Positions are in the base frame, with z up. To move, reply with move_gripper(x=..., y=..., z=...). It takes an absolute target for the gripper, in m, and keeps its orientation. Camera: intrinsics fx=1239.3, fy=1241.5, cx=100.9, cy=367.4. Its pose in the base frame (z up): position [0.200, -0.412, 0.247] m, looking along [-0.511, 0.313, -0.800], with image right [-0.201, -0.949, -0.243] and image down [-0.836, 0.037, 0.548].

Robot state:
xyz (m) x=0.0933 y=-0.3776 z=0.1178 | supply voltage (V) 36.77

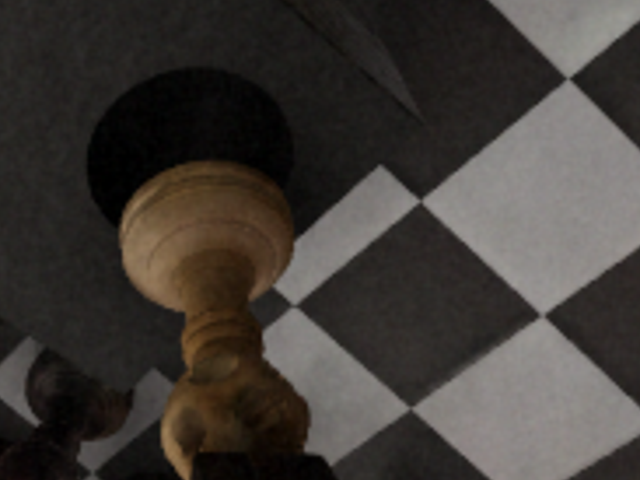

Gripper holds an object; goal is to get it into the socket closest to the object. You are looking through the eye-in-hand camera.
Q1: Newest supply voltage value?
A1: 36.77 V
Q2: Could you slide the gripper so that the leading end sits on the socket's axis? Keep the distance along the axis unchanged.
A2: move_gripper(x=0.1034, y=-0.3774, z=0.1195)
